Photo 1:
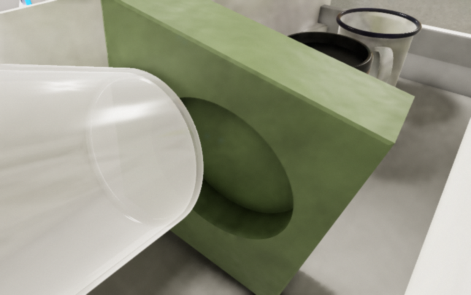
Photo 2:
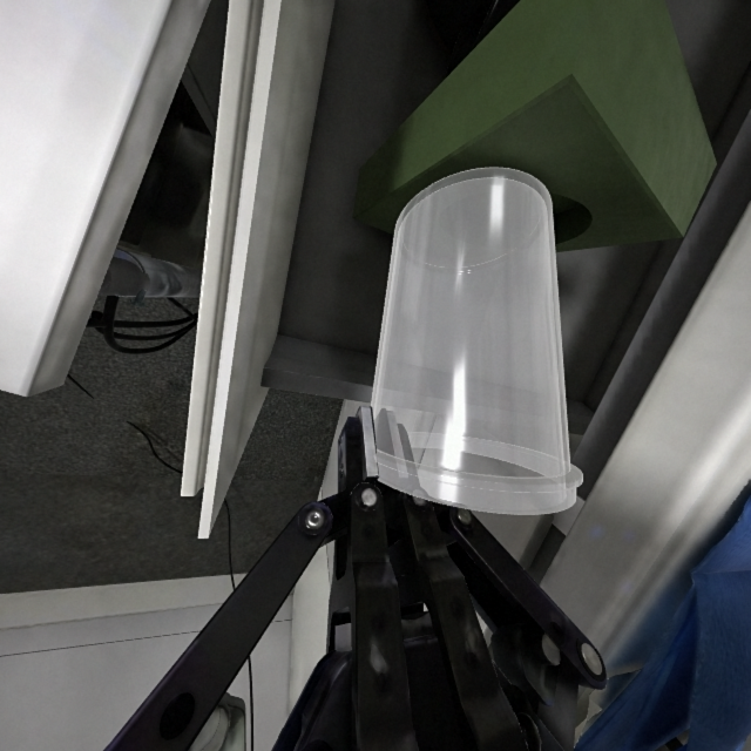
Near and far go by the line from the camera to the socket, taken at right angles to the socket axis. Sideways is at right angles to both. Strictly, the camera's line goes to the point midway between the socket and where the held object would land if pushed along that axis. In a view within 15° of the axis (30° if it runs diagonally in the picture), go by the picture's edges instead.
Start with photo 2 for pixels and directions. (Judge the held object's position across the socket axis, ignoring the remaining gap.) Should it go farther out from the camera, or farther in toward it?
Farther out from the camera, 29 mm.
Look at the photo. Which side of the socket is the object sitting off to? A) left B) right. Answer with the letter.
A
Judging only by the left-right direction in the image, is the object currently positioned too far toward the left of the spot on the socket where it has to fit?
Yes
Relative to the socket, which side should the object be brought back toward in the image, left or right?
Right
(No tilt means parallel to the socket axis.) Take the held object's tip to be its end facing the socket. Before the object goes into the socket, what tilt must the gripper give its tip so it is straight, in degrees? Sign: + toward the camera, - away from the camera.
+16.5°
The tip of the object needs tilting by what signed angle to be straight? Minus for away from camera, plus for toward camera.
+16.5°
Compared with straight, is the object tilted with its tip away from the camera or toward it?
It's tilted with its tip away from the camera.
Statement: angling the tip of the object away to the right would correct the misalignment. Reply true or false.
true
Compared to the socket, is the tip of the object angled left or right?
Left.
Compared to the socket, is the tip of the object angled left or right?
Left.
